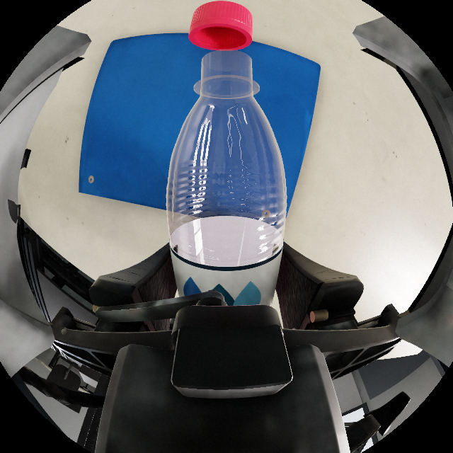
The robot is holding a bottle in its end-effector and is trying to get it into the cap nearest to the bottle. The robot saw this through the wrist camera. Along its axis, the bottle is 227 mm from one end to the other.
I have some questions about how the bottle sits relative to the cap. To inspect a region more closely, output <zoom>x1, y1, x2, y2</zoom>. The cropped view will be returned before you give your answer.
<zoom>100, 10, 320, 230</zoom>
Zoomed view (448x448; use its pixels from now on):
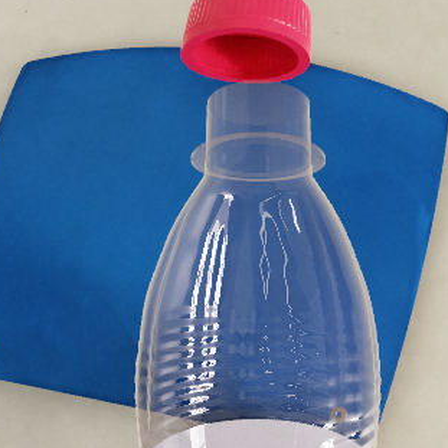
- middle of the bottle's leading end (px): (258, 104)
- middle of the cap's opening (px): (245, 58)
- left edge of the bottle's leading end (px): (207, 105)
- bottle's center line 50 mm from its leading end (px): (257, 287)
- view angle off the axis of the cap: 59.6°
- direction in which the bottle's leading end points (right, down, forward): [0.00, -0.93, -0.38]
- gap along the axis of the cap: 13 mm
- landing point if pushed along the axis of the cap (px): (262, 65)
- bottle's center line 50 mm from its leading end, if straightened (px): (243, 286)

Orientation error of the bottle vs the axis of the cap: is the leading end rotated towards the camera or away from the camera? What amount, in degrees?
away, 6.7°

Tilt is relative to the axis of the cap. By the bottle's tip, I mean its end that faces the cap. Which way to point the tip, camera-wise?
Toward the camera.

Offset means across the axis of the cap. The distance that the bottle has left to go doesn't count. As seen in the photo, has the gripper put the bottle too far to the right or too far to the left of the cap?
It has put it too far to the right.

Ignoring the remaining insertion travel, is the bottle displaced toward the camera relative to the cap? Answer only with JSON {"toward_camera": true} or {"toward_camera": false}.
{"toward_camera": false}

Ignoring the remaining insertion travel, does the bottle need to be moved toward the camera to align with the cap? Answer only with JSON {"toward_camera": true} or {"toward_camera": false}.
{"toward_camera": true}

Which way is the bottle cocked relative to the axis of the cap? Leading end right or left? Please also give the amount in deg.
left, 3.9°

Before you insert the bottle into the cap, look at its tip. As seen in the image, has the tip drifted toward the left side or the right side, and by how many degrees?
The left side, 3.9 degrees
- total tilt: 7.7°
